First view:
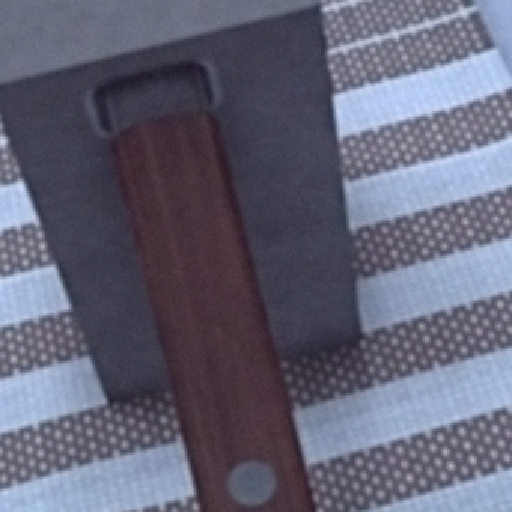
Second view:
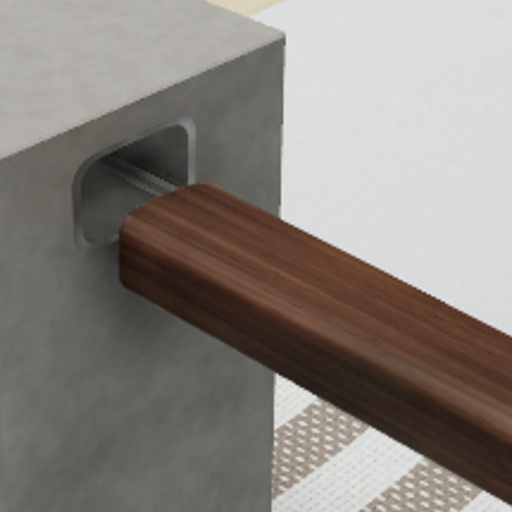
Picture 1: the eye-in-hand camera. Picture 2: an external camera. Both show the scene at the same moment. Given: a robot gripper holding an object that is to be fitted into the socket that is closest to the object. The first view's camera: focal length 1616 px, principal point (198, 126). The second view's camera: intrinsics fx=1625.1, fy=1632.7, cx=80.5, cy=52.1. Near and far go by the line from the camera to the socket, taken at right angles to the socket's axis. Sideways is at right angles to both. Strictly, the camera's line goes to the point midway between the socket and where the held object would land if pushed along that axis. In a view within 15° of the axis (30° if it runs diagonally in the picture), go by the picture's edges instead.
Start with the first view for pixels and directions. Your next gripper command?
Move the object 5.1 mm nearer to the camera. Then slide it straight in.
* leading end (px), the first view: (164, 133)
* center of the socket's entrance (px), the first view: (153, 98)
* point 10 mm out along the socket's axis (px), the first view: (165, 149)
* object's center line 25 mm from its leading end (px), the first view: (198, 268)
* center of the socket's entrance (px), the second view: (136, 183)
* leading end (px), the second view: (154, 227)
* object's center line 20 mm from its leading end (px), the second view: (279, 295)
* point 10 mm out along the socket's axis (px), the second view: (195, 214)
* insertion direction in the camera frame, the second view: [-0.66, -0.30, 0.69]
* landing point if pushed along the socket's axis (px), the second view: (138, 219)
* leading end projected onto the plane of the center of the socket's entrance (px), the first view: (161, 119)
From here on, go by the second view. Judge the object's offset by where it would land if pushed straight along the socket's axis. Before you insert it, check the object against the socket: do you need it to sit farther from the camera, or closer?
Closer
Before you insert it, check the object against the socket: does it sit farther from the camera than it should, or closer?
Farther
